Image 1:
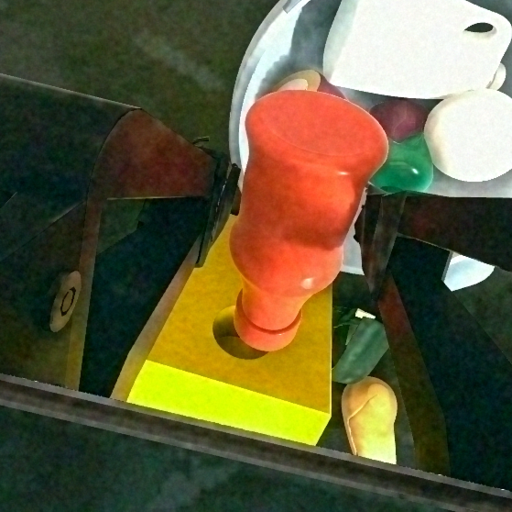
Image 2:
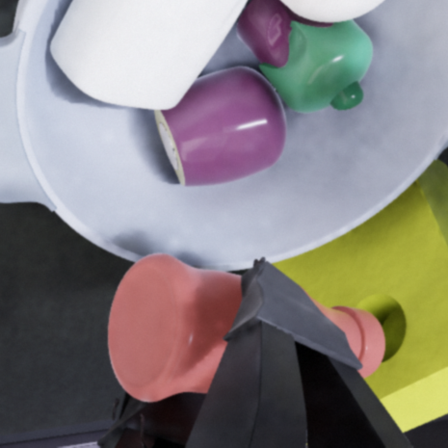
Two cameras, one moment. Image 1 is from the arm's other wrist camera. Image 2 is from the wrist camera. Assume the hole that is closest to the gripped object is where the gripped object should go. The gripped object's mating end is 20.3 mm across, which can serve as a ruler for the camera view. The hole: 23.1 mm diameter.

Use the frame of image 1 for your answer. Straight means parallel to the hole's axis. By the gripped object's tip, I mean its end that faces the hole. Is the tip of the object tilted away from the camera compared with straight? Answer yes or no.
yes

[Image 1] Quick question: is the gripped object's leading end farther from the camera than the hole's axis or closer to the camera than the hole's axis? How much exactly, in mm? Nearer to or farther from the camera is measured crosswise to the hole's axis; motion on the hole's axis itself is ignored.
closer, 11.5 mm

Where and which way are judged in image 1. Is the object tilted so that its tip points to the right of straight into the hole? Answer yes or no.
yes

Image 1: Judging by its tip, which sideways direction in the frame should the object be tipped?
Left

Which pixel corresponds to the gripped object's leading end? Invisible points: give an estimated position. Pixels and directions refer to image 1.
(264, 322)

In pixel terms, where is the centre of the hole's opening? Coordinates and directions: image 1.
(244, 330)

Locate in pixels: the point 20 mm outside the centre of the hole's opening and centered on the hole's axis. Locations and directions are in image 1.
(257, 291)

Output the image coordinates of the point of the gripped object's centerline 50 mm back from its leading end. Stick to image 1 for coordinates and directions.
(296, 206)

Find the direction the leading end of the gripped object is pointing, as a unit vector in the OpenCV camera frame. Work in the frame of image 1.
[-0.16, 0.80, 0.58]

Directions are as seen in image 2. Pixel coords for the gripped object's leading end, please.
(358, 343)

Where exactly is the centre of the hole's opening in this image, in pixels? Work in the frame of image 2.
(375, 328)

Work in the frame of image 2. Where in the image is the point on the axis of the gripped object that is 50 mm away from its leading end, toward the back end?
(228, 332)

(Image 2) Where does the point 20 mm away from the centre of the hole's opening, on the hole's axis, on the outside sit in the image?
(336, 314)

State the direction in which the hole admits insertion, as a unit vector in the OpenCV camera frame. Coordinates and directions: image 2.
[0.74, 0.32, 0.59]

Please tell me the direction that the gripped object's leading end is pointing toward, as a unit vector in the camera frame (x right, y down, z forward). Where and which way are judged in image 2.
[0.76, 0.18, 0.62]

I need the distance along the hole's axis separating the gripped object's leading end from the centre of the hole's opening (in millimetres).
20.1 mm

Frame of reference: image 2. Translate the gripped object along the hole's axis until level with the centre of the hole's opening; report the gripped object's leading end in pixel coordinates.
(398, 356)

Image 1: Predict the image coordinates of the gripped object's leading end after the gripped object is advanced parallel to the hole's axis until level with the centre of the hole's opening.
(250, 362)

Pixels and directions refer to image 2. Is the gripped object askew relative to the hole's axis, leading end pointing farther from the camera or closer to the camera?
farther

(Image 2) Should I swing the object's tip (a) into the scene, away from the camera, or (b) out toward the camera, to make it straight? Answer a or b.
b
